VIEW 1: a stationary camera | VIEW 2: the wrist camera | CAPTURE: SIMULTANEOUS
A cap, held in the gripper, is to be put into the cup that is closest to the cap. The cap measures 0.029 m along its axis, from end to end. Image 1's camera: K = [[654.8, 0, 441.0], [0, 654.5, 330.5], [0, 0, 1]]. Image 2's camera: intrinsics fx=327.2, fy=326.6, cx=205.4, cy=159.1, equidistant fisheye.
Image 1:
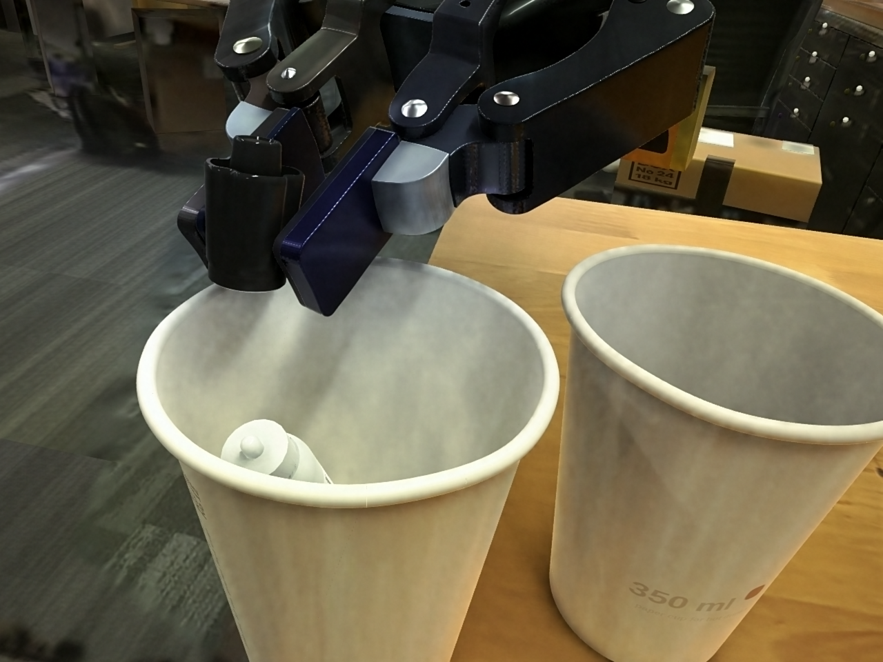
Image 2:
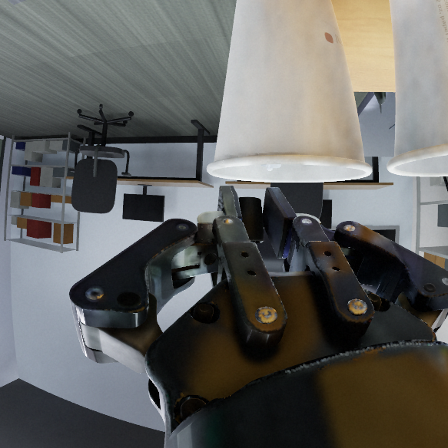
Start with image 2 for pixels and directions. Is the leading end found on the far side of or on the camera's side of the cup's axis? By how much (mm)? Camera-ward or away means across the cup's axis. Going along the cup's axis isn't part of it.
far side, 5 mm
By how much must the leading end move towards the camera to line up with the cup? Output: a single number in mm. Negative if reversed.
5
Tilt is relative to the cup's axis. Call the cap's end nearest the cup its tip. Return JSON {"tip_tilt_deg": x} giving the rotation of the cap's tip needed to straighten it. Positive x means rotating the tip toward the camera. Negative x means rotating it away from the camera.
{"tip_tilt_deg": 12}
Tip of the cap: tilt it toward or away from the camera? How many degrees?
Toward, 12°
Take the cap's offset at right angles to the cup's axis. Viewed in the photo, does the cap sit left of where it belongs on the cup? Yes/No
Yes
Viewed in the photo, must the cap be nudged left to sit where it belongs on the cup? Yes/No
No
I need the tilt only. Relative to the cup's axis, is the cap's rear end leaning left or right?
right
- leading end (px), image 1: (247, 279)
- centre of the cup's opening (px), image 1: (358, 343)
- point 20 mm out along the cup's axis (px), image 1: (359, 261)
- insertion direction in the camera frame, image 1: [-0.08, 0.84, 0.53]
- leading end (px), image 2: (246, 199)
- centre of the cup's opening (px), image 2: (289, 175)
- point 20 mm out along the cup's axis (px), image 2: (288, 212)
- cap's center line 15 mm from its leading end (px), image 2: (246, 226)
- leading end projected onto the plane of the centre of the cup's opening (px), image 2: (247, 175)
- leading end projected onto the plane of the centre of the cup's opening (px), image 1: (252, 333)
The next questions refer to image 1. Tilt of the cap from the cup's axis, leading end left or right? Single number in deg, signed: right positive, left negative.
-8
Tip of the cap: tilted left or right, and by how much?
Left by 8°
